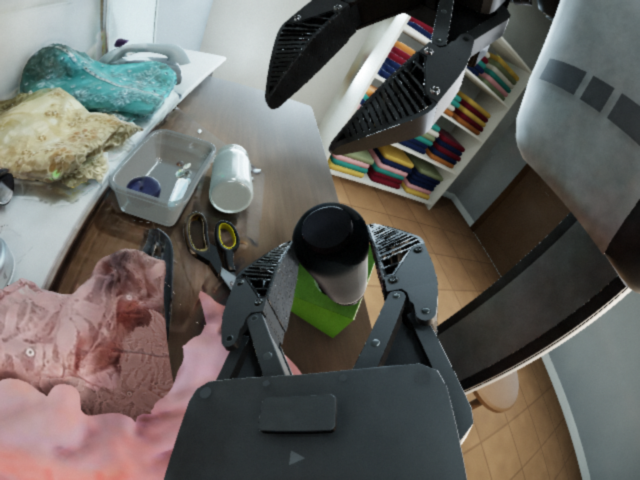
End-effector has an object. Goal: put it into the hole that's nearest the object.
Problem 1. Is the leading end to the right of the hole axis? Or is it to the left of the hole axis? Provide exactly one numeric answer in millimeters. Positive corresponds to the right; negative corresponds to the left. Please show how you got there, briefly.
Leading end at (346, 288), hole at (334, 275)
Gap along the axis ≈ 5.0 mm
Pushed straight in, it lands at (347, 288)
Its miss has a component of 12.9 px to the right
Scale that way ≈ 0.97 px/mm
Offset = 12.9 / 0.97 = 13.3 mm
Answer: 13.3
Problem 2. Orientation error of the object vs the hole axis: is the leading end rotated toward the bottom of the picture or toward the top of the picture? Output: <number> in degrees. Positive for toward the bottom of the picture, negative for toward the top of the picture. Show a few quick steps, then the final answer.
Leading end at (346, 288)
50 mm back along its center line: (341, 272)
If it were straight, that would be at (344, 281)
The difference has a component of 9.8 px toward the top of the picture
At about 1.18 px/mm, that's 9.8 / 1.18 = 8.3 mm
Its rear end leans asin(8.3 / 50) = 10° that way, so its leading end points toward the bottom of the picture
Answer: 10
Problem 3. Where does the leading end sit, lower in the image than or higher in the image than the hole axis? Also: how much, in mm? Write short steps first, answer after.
Leading end at (346, 288), hole at (334, 275)
Gap along the axis ≈ 5.0 mm
Pushed straight in, it lands at (347, 288)
Its miss has a component of 13.6 px toward the bottom of the picture
Scale that way ≈ 0.96 px/mm
Offset = 13.6 / 0.96 = 14.2 mm
Answer: Lower, 14.2 mm
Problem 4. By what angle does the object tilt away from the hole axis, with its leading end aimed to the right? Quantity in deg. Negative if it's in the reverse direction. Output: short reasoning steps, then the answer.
Leading end at (346, 288)
50 mm back along its center line: (341, 272)
If it were straight, that would be at (344, 281)
The difference has a component of 2.7 px to the left
At about 1.19 px/mm, that's 2.7 / 1.19 = 2.3 mm
Its rear end leans asin(2.3 / 50) = 3° that way, so its leading end points to the right
Answer: 3
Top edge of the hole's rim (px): (333, 255)
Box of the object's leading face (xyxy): [328, 271, 365, 306]
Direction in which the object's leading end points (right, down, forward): [0.18, 0.43, 0.88]
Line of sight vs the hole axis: 10 degrees
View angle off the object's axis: 17 degrees
